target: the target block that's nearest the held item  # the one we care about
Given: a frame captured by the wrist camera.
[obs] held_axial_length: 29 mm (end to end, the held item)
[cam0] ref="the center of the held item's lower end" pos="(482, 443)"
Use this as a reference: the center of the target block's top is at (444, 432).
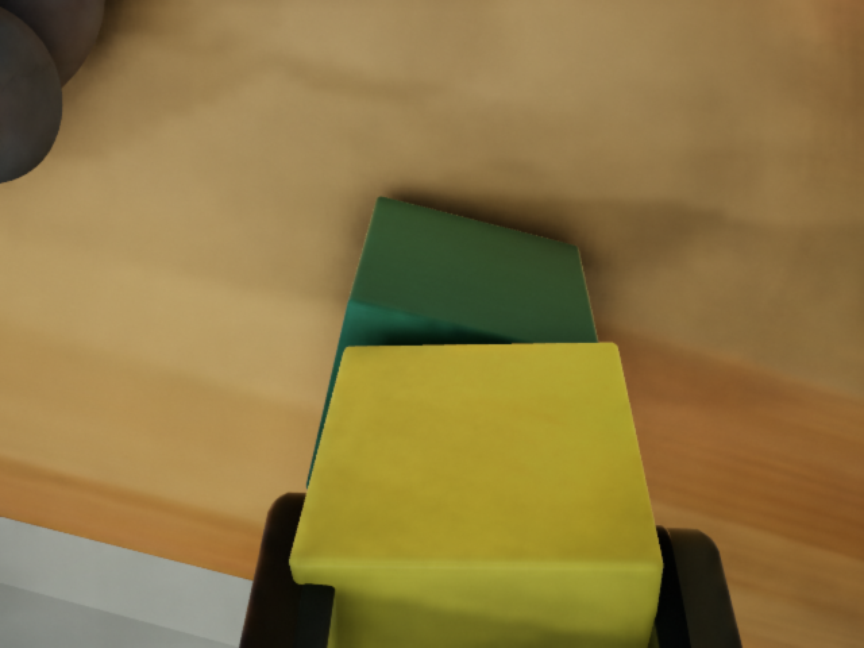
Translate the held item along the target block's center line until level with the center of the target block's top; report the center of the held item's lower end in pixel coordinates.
(482, 430)

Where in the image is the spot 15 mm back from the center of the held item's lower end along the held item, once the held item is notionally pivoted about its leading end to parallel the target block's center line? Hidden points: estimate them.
(482, 541)

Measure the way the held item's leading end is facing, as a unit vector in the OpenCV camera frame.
[0.06, -0.56, 0.83]

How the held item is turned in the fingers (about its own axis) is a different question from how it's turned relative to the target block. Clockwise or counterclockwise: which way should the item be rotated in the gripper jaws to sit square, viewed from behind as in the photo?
Clockwise

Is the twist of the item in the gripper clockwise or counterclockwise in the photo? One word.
counterclockwise

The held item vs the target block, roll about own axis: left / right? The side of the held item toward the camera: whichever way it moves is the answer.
Left

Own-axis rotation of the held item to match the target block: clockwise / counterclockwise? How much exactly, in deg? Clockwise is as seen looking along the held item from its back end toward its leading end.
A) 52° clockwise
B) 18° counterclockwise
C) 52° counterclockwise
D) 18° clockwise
D

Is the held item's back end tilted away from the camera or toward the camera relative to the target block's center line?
Away

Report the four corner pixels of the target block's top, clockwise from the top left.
(346, 299), (607, 362), (526, 542), (302, 493)

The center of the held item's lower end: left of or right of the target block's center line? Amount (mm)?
4.5 mm right

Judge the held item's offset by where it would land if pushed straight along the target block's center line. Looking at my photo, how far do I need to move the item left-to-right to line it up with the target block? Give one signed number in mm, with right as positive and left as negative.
-4.5 mm

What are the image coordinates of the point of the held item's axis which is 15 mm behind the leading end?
(480, 544)
